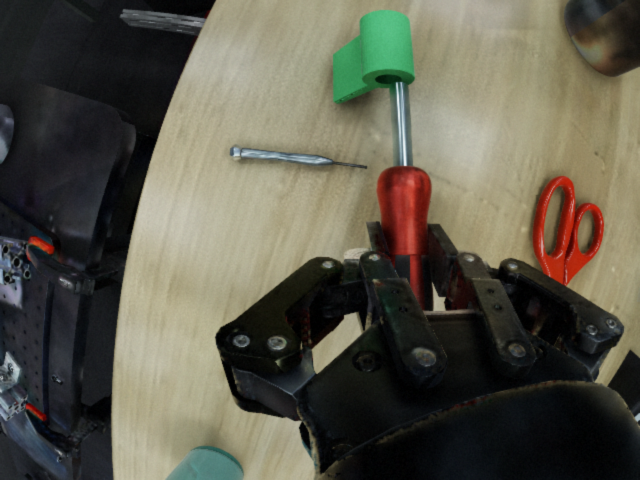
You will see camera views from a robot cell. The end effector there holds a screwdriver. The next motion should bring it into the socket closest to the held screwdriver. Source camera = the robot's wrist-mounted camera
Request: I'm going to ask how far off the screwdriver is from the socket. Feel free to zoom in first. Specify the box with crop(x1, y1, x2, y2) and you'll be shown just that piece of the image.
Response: crop(360, 50, 460, 150)
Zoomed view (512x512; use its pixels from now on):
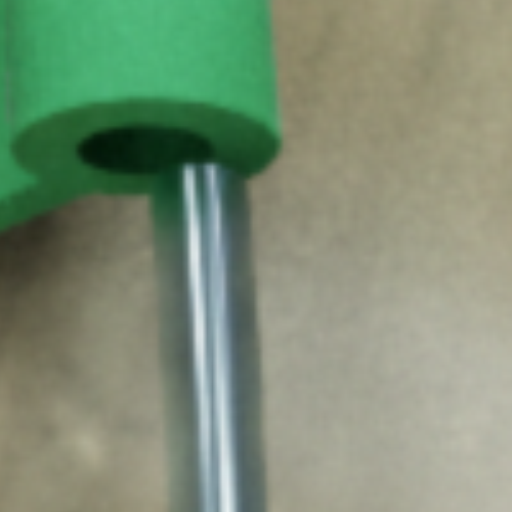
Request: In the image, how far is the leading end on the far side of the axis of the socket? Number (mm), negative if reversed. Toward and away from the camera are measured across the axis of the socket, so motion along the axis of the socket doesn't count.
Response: +6.3
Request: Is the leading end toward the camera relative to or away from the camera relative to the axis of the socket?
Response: Away
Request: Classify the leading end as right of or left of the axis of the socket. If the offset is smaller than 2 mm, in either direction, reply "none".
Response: Right
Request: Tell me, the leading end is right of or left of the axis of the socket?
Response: Right
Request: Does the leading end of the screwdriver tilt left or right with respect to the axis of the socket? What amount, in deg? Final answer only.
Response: Left, 1 deg
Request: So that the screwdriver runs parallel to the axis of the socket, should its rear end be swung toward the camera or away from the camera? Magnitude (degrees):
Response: Away, 7 deg
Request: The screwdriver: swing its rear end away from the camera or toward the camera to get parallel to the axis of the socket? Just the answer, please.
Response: Away
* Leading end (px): [198, 184]
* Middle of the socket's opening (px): [145, 150]
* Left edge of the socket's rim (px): [76, 152]
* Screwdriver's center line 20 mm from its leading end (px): [210, 350]
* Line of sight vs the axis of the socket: 68 deg
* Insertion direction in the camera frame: [0.00, -0.99, -0.10]
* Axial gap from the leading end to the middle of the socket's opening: 1.6 mm
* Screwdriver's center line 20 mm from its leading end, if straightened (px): [206, 357]
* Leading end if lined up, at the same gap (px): [146, 164]
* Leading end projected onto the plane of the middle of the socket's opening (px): [197, 171]
